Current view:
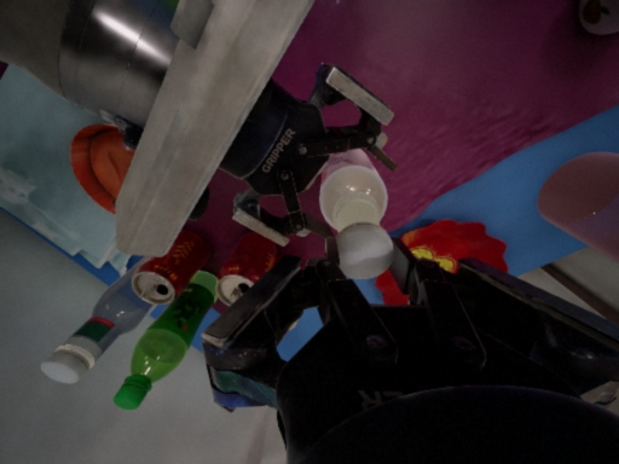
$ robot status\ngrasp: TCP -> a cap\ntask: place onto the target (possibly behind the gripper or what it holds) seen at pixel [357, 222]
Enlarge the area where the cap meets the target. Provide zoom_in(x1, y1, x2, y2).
zoom_in(300, 180, 430, 310)
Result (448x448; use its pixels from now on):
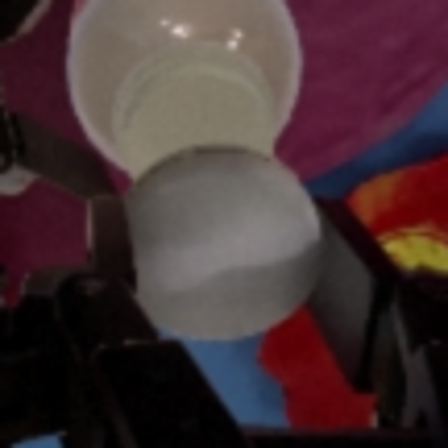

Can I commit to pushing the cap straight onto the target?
Not yet. Move the cap 1.6 mm right and 3.1 mm closer to the camera. Then push it straight on.

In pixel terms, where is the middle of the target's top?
[198, 146]

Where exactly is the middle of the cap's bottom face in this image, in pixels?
[212, 230]

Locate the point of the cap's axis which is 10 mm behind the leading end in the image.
[218, 257]

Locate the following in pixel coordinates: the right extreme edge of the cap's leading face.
[311, 207]

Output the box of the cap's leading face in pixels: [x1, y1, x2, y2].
[114, 142, 311, 309]

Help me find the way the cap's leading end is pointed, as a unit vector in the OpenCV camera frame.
[0.06, -0.47, 0.88]

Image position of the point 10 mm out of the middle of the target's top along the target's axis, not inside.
[203, 165]

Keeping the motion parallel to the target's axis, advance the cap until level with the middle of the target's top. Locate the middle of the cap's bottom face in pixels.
[194, 159]

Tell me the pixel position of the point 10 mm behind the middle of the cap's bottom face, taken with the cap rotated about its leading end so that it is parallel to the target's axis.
[219, 257]
